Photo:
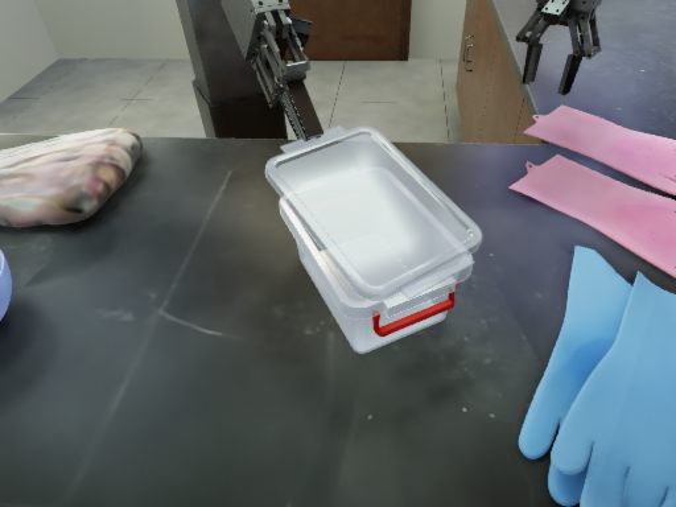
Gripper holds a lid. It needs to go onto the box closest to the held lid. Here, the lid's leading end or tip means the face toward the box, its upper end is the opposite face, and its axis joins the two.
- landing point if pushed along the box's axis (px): x=368, y=224

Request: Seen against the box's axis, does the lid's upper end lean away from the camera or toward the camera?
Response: toward

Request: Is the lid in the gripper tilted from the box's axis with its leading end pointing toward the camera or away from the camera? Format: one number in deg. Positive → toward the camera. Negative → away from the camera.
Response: -8.5
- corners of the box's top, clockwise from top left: x=271, y=191, x=378, y=159, x=487, y=268, x=353, y=322
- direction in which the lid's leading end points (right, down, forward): [-0.07, 0.61, 0.79]
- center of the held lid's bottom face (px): x=368, y=204

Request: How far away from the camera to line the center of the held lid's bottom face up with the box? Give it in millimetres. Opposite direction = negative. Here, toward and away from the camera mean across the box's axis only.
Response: -2
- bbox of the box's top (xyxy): [271, 159, 487, 322]
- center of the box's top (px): x=368, y=226

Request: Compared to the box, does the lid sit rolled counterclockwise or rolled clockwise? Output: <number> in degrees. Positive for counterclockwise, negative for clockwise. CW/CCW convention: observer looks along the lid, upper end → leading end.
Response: 8.5
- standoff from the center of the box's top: 27 mm

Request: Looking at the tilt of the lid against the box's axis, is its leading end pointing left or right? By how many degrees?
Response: left, 6.9°

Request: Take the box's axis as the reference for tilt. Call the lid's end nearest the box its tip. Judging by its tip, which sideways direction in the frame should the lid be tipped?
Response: Right
